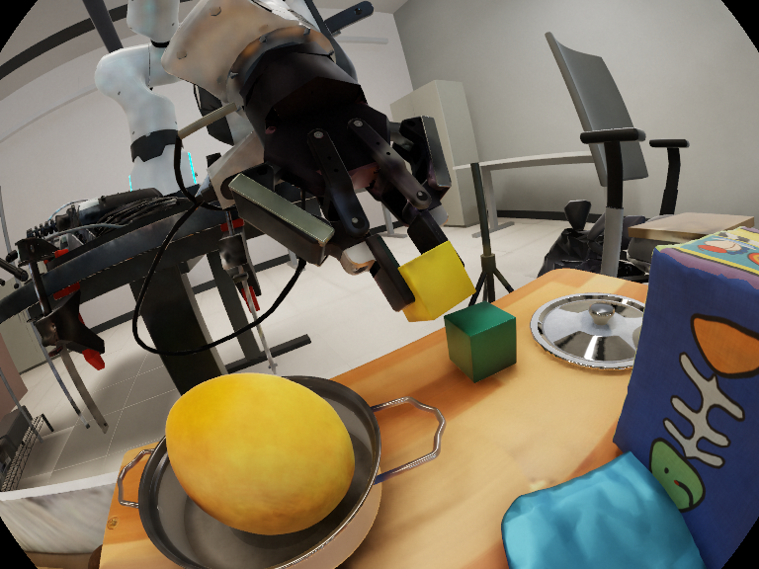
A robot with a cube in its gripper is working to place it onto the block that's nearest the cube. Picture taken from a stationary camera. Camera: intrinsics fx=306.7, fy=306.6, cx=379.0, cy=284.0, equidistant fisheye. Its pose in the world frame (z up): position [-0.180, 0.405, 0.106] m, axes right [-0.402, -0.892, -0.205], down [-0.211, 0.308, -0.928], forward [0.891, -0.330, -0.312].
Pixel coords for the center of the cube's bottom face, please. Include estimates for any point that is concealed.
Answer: (441, 308)
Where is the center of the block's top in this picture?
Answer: (478, 316)
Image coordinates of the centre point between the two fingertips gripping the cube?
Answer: (430, 291)
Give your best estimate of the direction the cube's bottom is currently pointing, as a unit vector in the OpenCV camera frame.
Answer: [0.48, 0.88, 0.00]
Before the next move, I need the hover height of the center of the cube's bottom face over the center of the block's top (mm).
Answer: 9
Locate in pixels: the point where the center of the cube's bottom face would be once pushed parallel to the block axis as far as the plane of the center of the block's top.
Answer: (443, 323)
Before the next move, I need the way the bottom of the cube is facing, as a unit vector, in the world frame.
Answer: [-0.37, -0.16, -0.91]
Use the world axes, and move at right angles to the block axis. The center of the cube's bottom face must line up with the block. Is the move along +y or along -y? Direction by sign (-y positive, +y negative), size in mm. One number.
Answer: 18
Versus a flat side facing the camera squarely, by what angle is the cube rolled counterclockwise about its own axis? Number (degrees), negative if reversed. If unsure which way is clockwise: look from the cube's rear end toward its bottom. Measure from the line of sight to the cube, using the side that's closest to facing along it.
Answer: 26
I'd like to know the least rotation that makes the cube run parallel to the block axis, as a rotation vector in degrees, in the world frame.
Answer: [9, -22, 0]
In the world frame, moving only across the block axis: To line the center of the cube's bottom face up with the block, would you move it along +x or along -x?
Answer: -x
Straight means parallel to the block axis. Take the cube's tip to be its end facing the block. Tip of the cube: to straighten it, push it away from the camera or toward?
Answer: Away
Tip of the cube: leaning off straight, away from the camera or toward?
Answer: Toward
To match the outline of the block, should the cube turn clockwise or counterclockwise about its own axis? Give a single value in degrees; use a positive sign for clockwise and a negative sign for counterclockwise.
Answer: 8
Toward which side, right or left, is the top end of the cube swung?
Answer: left
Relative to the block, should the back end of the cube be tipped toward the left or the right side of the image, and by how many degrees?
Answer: Toward the right side, 20 degrees
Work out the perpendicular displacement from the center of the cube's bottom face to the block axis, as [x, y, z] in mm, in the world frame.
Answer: [-8.4, -17.6, 0.0]
